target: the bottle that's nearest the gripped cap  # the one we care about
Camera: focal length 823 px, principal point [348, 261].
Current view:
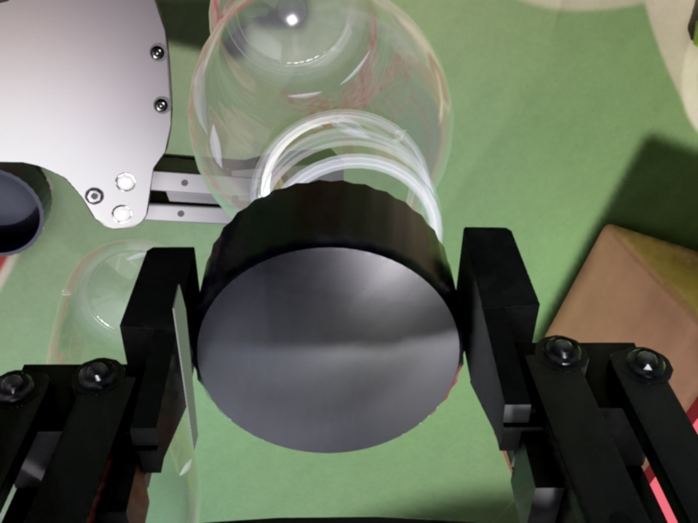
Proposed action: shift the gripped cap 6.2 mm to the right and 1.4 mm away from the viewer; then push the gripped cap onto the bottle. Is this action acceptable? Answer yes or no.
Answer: No. Swing the gripped cap's rear end 6° to the right and 3° toward the viewer, pivoting on its leading end. Then make that move, and guide it straight on.
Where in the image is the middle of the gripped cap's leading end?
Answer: [328, 290]
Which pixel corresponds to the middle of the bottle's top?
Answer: [354, 243]
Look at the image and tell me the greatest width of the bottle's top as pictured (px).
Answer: 184 px
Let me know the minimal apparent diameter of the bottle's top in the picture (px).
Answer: 161 px
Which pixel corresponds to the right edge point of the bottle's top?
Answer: [443, 221]
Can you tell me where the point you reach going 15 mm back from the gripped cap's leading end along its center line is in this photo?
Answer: [328, 347]
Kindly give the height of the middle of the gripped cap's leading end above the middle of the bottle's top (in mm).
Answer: 16.2 mm
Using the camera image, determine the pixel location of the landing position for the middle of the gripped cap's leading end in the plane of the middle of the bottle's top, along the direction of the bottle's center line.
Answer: [319, 244]
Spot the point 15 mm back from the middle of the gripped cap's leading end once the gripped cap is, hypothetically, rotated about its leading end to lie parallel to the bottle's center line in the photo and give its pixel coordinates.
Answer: [338, 341]
